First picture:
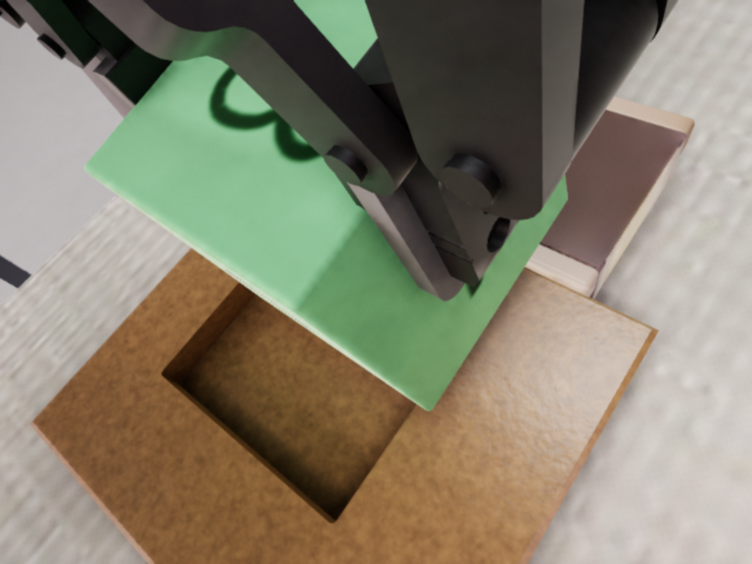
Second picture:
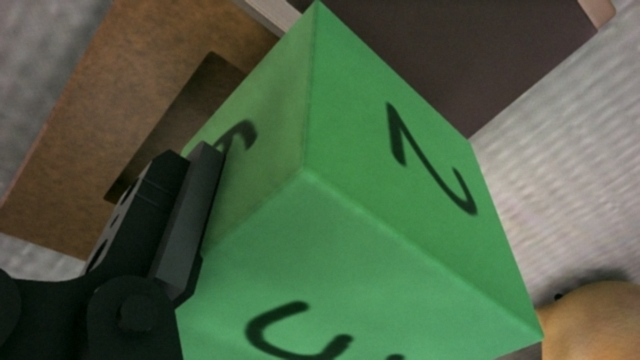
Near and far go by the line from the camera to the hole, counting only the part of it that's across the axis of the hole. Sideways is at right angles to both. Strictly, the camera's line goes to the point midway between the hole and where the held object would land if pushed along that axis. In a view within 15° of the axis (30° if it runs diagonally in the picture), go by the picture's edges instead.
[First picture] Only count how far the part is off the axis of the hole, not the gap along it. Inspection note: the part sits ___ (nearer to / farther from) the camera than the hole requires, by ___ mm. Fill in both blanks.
Farther from, 6.5 mm
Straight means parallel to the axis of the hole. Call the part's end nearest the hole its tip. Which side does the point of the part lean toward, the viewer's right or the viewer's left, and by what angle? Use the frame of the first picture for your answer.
The viewer's right, 9°
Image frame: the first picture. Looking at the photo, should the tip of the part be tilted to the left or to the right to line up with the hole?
To the left.
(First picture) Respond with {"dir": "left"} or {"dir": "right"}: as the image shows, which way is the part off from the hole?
{"dir": "right"}
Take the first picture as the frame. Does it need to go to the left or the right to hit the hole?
left
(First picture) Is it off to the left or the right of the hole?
right
